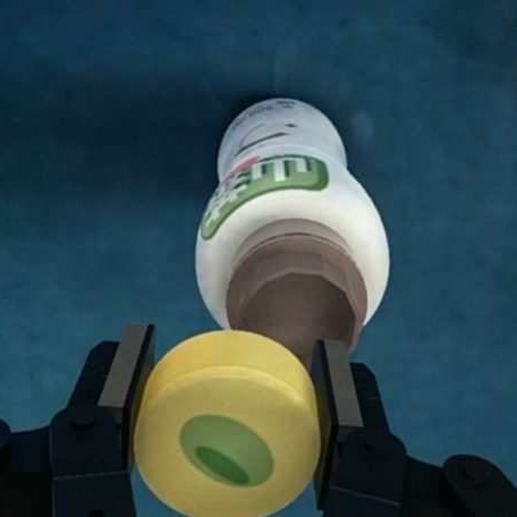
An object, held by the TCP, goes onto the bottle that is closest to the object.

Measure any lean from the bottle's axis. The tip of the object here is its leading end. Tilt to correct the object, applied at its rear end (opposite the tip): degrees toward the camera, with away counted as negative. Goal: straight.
4°
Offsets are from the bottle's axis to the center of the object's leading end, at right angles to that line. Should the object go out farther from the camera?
No
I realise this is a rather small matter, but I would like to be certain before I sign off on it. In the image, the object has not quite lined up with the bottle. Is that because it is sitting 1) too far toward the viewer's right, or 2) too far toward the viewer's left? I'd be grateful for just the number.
2
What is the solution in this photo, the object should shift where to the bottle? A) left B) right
B
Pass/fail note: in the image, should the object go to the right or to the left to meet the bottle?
To the right
